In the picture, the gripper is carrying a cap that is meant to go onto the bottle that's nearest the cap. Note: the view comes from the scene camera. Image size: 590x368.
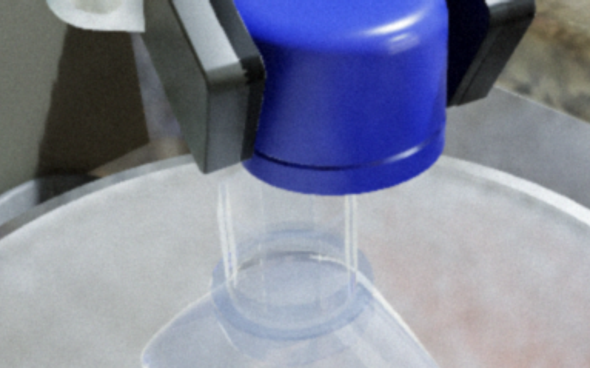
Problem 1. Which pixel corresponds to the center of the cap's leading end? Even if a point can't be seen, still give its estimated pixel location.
(340, 139)
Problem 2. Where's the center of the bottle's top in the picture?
(286, 195)
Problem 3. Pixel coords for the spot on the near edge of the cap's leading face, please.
(345, 195)
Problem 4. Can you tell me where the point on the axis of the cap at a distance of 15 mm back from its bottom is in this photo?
(335, 43)
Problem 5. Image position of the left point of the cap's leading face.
(236, 146)
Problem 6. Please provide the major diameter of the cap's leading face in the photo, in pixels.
208 px
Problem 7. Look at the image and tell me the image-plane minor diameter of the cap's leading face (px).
102 px
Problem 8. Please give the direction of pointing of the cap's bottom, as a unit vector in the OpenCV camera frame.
[0.06, 0.76, 0.64]
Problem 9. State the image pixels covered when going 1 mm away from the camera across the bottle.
3.2
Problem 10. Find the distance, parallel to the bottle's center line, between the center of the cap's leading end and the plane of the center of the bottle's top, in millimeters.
18.4 mm
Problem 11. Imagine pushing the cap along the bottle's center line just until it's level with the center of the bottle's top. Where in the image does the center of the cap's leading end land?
(341, 235)
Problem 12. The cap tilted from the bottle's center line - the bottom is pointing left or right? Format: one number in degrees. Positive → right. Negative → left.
1.5
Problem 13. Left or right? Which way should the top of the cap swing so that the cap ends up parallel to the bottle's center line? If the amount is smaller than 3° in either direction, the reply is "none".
none
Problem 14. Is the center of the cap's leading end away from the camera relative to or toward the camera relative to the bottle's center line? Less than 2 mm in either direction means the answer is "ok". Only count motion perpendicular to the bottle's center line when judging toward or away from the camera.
Toward
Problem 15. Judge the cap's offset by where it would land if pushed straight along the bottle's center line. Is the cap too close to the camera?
Yes.
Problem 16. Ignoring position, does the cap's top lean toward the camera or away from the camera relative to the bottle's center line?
Away
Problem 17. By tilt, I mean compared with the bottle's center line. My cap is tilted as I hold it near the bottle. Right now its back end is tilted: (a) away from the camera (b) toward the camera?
a
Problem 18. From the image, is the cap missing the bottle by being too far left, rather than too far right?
No
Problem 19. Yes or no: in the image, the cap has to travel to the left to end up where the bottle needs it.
Yes
